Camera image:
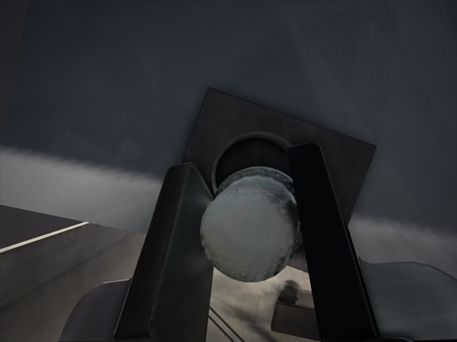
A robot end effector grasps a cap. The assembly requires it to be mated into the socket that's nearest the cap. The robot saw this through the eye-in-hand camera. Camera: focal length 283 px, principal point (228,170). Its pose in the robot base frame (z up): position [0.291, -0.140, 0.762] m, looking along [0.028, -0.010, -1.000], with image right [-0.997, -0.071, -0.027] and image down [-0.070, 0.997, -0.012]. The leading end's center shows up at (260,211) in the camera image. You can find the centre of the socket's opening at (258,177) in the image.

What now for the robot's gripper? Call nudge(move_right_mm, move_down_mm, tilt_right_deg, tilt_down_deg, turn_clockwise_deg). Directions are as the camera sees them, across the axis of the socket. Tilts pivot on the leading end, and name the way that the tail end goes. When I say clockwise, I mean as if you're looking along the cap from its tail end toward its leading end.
nudge(-0.1, -9.3, 12, -4, 0)
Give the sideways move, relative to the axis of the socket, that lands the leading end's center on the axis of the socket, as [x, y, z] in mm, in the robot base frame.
[0.8, -9.3, 0.0]
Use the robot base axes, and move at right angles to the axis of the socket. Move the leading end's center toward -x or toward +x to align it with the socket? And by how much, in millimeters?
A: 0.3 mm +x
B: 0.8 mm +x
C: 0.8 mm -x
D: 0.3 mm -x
B
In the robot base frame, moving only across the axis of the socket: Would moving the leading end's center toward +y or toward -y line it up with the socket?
-y
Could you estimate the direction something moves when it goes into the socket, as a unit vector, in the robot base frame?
[0.00, 0.00, -1.00]
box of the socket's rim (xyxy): [212, 131, 305, 224]
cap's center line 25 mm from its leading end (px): (245,236)
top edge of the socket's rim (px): (258,131)
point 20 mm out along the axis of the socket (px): (265,178)
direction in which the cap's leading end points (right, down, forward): [0.23, -0.06, 0.97]
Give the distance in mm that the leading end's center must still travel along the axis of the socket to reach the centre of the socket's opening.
Unclear when looking along the axis: probably 0 to 10 mm. A look from the side would help.
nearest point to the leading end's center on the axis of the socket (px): (259,178)
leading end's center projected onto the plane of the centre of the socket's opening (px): (259,208)
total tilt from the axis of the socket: 12 deg
